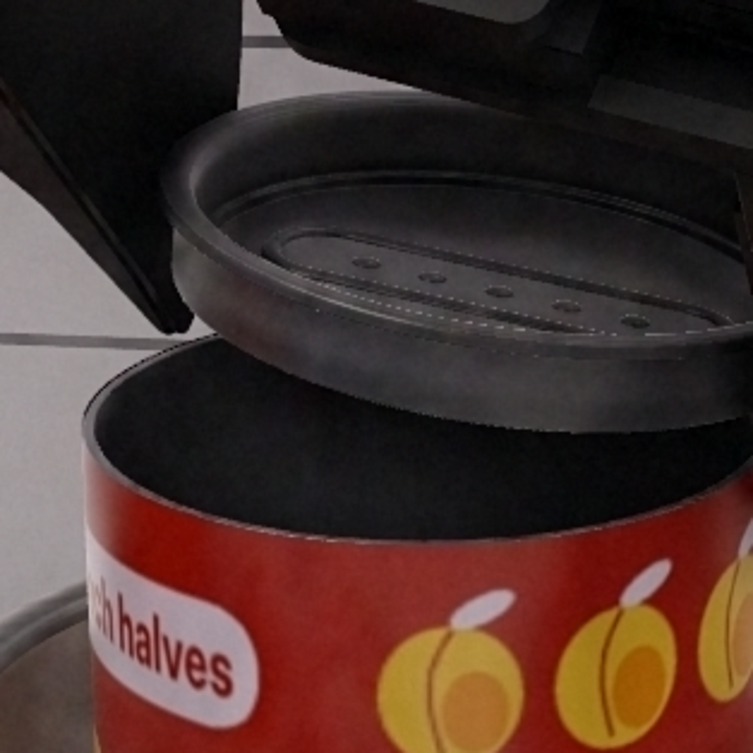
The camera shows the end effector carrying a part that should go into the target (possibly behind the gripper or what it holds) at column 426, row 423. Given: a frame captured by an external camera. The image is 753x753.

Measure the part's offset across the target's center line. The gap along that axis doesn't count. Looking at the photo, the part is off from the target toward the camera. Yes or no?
No

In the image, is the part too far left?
No

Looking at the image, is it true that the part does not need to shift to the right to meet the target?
Yes

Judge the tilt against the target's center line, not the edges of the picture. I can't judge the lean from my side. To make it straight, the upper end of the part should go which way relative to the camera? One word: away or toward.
away

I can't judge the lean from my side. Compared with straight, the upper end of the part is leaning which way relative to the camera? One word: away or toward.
toward

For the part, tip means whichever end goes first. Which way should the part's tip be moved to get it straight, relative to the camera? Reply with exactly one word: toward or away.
toward

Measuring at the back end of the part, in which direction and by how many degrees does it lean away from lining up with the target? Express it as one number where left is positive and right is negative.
-8°

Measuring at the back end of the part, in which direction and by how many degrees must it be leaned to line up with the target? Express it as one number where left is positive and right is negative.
+8°

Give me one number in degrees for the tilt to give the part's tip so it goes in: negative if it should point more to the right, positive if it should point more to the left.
-8°
